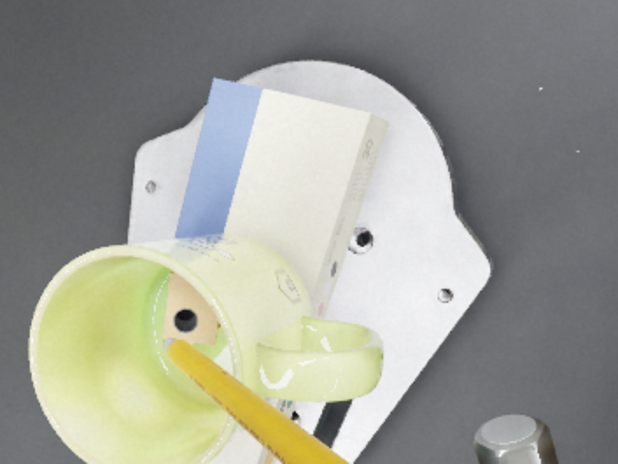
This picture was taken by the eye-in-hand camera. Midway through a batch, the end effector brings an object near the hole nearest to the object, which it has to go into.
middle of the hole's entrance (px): (185, 320)
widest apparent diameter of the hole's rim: 23 px
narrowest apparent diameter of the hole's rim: 22 px
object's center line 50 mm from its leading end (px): (222, 387)
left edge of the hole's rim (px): (174, 320)

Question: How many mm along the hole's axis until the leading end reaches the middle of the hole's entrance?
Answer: Can't tell exactly from nearly end-on: roughly 23 to 49 mm. A look from the side would settle it.
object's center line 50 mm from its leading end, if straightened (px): (167, 388)
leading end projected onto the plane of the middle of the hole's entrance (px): (171, 319)

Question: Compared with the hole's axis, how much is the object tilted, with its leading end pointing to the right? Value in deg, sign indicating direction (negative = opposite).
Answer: -15

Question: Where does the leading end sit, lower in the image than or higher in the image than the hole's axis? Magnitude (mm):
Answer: higher, 0.6 mm

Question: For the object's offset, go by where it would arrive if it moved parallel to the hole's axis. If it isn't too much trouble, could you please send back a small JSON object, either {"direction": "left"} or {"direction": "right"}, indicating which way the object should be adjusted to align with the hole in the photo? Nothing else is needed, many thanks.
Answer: {"direction": "right"}

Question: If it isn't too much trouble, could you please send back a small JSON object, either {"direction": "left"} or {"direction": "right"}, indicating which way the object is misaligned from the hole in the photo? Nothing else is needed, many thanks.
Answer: {"direction": "left"}
